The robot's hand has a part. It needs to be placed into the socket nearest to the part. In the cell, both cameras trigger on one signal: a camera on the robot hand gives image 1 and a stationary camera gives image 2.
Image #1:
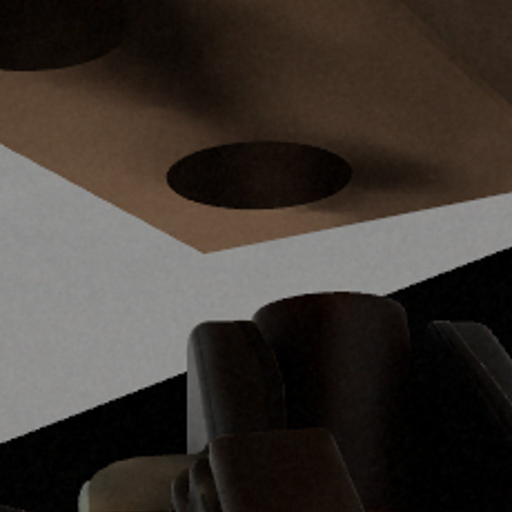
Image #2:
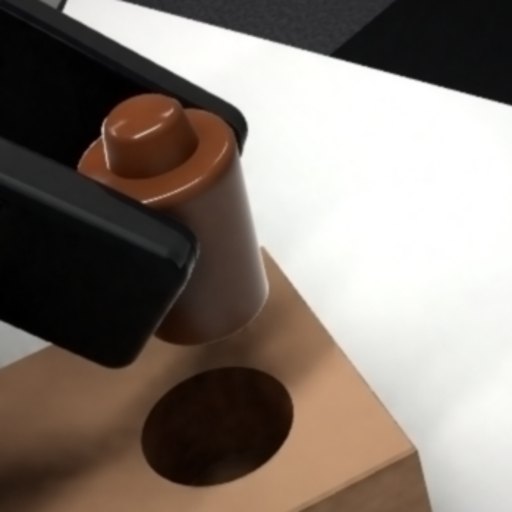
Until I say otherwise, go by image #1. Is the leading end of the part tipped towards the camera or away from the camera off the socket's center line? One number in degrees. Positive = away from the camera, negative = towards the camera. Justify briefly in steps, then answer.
Leading end at [327, 314]
10 mm back along its center line: [334, 403]
If it were straight, that would be at [332, 404]
The difference has a component of 0.1 px towards the camera
At about 2.21 px/mm, that's 0.1 / 2.21 = 0.0 mm
Its tail end leans asin(0.0 / 10) = 0° that way
So: 0

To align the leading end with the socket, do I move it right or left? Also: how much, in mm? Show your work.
Leading end at [327, 314], socket at [258, 177]
Gap along the axis ≈ 15.8 mm
Pushed straight in, it lands at [321, 181]
Its miss has a component of 62.1 px right
Scale that way ≈ 8.84 px/mm
Offset = 62.1 / 8.84 = 7.0 mm
So: left, 7.0 mm

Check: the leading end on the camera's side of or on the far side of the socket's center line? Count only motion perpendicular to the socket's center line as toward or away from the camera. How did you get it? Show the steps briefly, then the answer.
Image #1: leading end at [327, 314], socket at [258, 177]
Image #2: leading end at [205, 301], socket at [217, 424]
Let g be the gap along the axis, d the offset away from image #1's camera, and s the offset to the right in image #1
s ≈ 7.0 mm
In image #1 it looks 15.4 mm out along the axis: 0.93 g + 0.37 d - 0.01 s = 15.4
In image #2 it looks 4.3 mm across the axis (right is positive): 0.94 d + 0.34 s = 4.3
Solving: g = 15.8 mm, d = 2.0 mm
So: far side

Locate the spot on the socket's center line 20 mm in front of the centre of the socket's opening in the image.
[264, 348]

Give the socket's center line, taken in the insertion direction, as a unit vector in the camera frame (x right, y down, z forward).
[0.02, -0.92, 0.40]

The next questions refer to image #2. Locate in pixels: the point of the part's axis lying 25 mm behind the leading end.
[151, 147]

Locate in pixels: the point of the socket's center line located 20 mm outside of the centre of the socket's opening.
[176, 318]

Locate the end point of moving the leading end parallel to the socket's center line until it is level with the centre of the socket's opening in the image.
[235, 384]
